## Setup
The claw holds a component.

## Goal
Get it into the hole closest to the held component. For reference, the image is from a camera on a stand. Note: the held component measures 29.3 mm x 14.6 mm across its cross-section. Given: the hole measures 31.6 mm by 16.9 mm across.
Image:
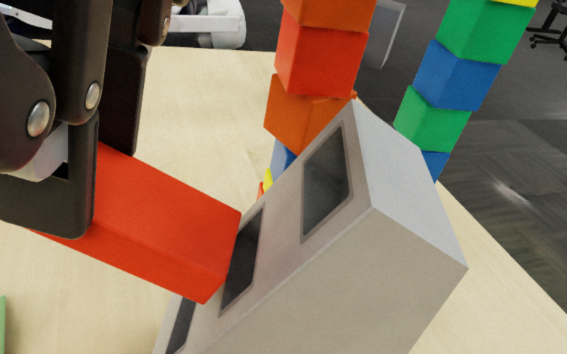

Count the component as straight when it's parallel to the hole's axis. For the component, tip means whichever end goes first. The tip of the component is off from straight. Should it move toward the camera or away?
away

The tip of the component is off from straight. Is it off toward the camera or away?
toward

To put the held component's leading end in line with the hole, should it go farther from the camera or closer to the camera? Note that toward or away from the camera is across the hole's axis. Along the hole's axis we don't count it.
Closer

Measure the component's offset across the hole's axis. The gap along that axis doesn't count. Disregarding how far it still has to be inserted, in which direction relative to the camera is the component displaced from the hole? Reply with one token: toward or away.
away

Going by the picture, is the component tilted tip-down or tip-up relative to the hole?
tip-up

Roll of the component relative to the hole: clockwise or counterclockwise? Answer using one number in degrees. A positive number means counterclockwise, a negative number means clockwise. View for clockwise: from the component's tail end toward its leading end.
0

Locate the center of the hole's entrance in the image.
(243, 255)

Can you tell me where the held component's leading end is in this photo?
(224, 256)

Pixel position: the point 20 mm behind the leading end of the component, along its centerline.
(166, 228)

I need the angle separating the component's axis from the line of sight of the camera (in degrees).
77

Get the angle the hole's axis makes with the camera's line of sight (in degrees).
71

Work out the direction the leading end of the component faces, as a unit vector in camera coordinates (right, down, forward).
[0.84, 0.47, 0.26]

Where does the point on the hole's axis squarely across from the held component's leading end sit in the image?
(231, 249)

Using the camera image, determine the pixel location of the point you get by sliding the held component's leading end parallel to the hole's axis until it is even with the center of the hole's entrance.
(236, 262)
